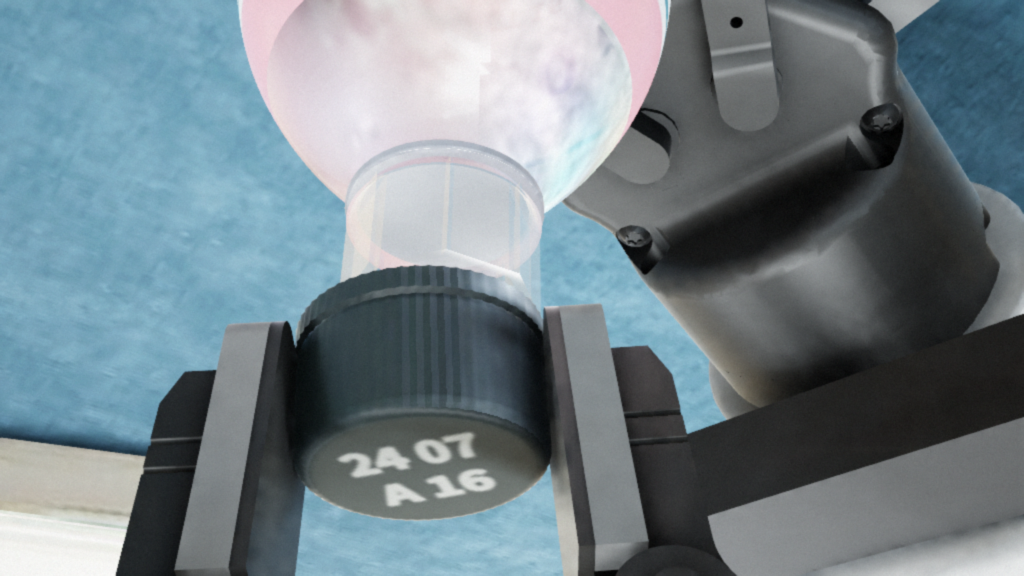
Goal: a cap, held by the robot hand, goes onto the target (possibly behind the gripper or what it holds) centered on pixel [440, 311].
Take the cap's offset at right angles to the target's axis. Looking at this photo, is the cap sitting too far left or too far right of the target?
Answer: It's sitting too far left.
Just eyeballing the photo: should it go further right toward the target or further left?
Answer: It should go further right.
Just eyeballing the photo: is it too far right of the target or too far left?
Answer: It's too far left.
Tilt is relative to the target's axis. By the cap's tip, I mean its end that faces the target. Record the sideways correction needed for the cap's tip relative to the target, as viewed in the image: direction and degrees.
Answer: Right, 4°
